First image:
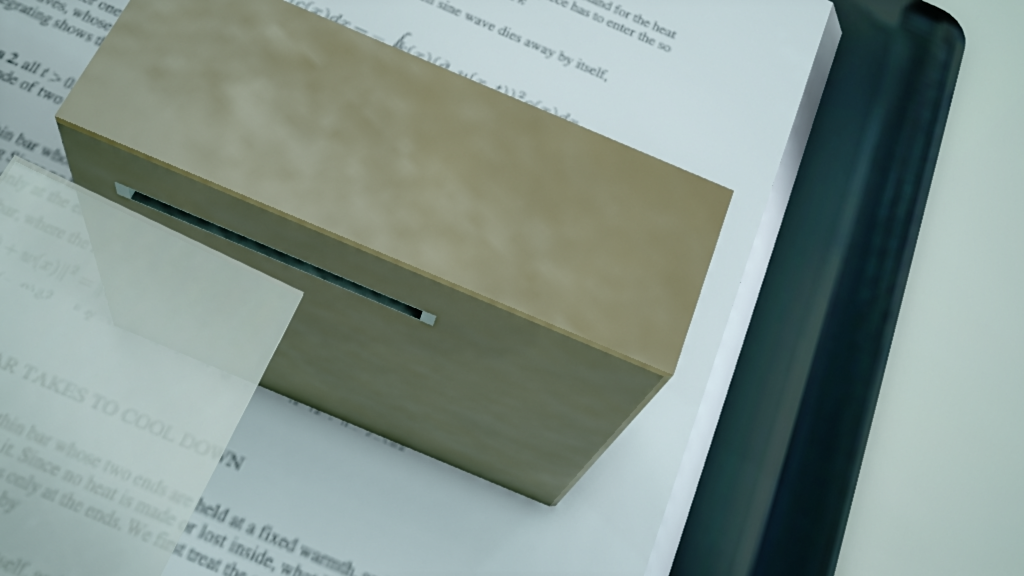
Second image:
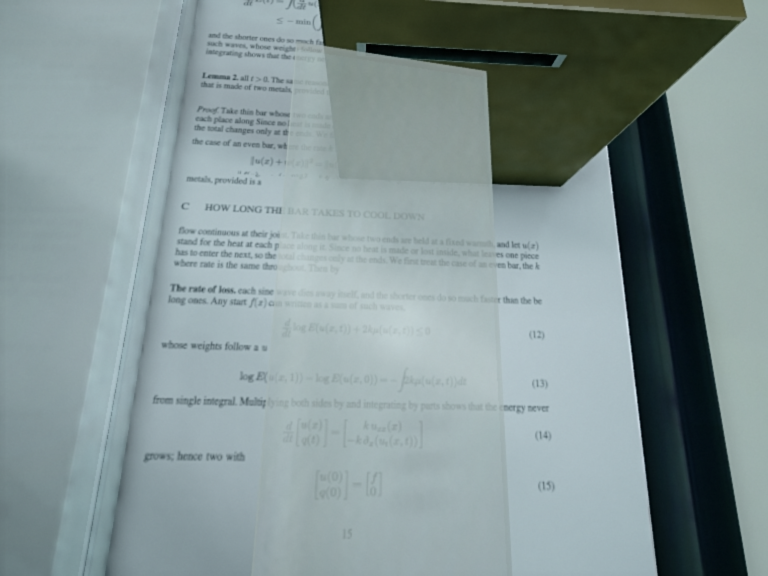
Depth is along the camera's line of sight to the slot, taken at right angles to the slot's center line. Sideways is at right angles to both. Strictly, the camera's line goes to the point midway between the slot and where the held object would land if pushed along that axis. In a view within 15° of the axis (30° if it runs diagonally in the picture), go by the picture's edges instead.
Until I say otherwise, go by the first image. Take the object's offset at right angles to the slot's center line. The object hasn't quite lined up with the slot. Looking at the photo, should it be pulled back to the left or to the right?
It should be pulled back to the right.

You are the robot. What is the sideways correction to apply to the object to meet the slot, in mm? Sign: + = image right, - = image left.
+15.5 mm

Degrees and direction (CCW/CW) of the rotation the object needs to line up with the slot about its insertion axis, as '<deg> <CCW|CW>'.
6 CCW

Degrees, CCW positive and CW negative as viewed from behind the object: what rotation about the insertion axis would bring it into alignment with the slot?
6°
